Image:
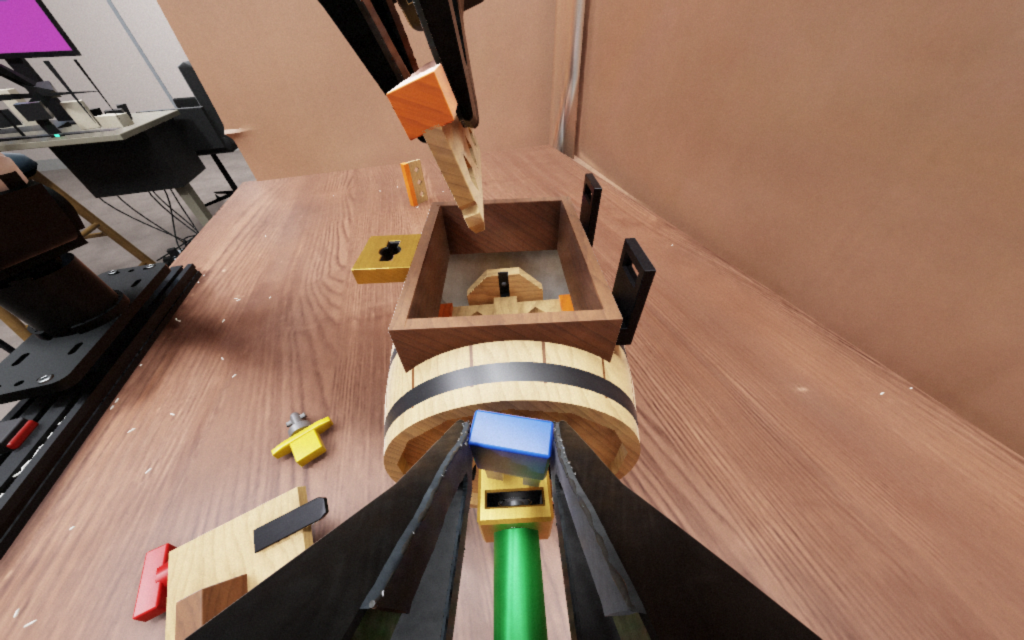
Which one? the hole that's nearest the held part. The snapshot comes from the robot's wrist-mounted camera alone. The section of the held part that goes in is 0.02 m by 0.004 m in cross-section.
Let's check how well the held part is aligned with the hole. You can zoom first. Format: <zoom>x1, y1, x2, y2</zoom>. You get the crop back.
<zoom>430, 370, 620, 560</zoom>
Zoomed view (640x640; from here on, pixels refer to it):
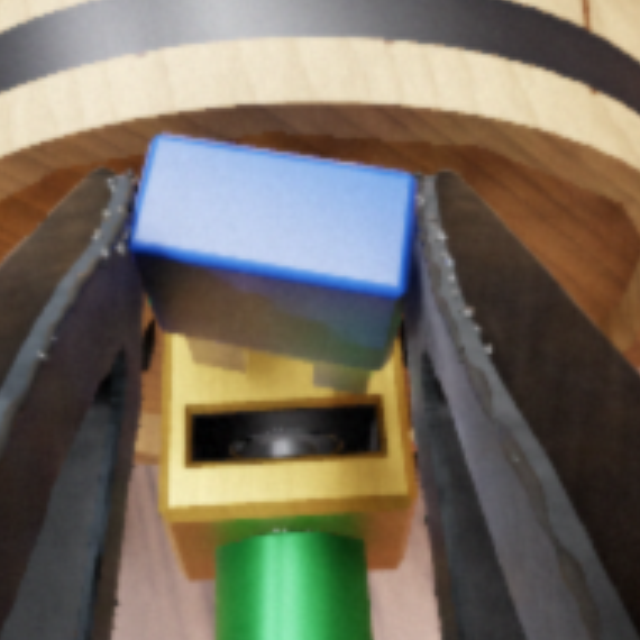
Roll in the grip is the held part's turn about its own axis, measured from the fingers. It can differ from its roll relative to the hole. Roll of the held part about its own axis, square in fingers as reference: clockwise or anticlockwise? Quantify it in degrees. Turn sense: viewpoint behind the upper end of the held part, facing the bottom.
Clockwise, 9°
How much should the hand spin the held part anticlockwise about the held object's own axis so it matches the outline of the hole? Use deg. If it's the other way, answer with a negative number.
12
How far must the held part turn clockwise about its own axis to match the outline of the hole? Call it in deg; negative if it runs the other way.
-12
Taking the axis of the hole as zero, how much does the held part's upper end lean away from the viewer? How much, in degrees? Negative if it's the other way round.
-8
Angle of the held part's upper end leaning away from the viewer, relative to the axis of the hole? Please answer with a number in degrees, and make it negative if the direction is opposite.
-8
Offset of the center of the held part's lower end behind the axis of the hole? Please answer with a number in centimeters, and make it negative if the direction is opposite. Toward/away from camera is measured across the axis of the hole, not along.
0.62
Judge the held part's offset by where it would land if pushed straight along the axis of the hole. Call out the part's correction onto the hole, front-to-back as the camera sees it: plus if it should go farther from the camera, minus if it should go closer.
-6.2 mm
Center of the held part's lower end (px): [282, 366]
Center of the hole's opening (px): [284, 430]
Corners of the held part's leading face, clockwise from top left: [204, 338], [366, 367], [363, 396], [199, 365]
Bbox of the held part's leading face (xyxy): [199, 338, 366, 396]
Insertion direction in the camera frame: [0.03, 0.73, 0.68]
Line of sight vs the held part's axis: 13°
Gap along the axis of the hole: 0.15 cm
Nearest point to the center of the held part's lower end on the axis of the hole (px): [284, 425]
